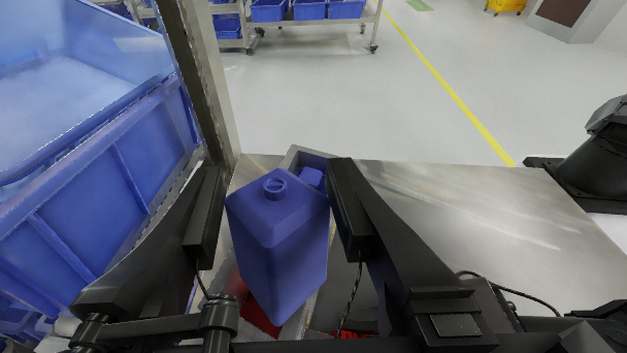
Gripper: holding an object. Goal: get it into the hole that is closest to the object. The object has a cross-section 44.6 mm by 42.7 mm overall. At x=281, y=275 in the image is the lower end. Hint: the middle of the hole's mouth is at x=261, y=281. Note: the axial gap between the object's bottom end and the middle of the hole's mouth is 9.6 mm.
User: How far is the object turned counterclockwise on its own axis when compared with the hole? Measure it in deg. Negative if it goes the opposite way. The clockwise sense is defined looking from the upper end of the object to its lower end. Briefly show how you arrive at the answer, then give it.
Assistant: Across its lower end, its midline runs from x=254, y=298 to x=305, y=254
Matched to the hole, that would run from x=266, y=309 to x=294, y=247
So it's rolled about 25° clockwise
Answer: -25
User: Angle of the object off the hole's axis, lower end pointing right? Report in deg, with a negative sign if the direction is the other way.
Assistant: -3
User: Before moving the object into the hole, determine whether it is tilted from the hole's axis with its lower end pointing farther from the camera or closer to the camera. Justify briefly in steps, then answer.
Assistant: Lower end at x=281, y=275
50 mm back along its center line: x=277, y=222
If it were straight, that would be at x=278, y=240
The difference has a component of 18.9 px farther from the camera
At about 1.74 px/mm, that's 18.9 / 1.74 = 10.9 mm
Its upper end leans asin(10.9 / 50) = 13° that way, so its lower end points closer to the camera
Answer: Closer
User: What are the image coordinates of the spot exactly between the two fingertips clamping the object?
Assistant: x=274, y=174
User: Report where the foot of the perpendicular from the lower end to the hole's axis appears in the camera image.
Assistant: x=260, y=276
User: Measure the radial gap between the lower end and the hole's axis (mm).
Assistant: 14.5 mm
